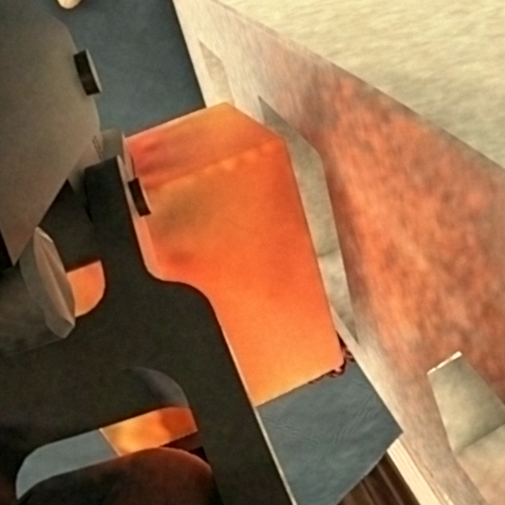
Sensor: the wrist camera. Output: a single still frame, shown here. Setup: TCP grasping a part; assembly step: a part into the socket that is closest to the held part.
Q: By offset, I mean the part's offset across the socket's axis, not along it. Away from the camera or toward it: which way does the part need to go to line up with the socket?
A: away

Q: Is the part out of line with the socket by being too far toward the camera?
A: Yes

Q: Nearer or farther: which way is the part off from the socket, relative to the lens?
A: Nearer

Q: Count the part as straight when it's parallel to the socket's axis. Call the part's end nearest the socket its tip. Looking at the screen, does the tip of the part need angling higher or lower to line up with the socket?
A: Lower

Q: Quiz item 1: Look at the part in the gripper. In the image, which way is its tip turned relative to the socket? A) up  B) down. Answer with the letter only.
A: A

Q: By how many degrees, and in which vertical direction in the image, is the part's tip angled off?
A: 1.6° up

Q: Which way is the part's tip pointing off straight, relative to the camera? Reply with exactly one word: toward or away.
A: away

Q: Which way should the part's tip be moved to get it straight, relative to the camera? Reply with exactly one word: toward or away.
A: toward

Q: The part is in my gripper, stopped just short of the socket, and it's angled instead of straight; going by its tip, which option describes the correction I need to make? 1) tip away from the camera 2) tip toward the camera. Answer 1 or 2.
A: 2
